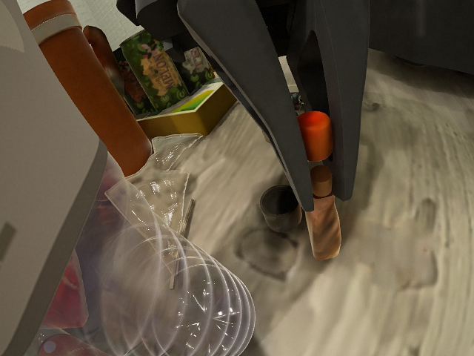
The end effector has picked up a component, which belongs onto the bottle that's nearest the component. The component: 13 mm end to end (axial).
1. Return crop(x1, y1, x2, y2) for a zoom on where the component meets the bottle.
crop(260, 100, 360, 200)
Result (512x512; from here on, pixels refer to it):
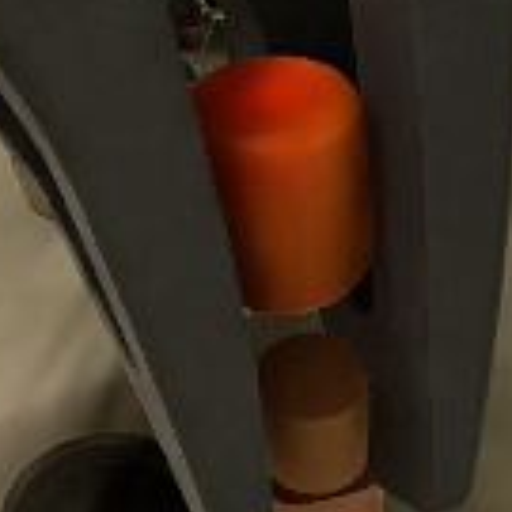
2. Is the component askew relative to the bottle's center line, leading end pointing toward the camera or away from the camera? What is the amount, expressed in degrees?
2 degrees toward
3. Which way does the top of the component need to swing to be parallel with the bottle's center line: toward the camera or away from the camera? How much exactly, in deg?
2 degrees toward
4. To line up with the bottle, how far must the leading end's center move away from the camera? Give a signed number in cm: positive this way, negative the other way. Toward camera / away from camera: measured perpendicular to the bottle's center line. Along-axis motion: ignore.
0.07
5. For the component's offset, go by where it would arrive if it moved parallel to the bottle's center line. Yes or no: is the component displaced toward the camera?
Yes
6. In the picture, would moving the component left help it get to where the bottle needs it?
No
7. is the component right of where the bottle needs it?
no
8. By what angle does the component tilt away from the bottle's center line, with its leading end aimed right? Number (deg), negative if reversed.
0
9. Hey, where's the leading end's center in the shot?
(284, 261)
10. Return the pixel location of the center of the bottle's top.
(312, 373)
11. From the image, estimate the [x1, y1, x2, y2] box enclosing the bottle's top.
[254, 331, 370, 419]
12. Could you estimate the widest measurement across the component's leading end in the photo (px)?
178
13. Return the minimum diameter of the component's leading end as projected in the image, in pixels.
115
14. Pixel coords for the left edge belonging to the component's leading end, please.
(195, 267)
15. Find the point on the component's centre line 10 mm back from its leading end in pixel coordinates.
(271, 139)
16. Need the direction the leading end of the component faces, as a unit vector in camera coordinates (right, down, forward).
[0.31, 0.69, 0.65]
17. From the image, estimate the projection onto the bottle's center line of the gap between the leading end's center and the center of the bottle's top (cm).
1.24
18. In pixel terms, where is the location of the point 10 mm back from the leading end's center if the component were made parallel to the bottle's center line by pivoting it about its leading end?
(271, 143)
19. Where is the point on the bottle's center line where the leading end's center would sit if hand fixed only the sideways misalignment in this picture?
(304, 253)
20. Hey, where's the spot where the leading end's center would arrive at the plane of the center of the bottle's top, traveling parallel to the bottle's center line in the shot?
(294, 381)
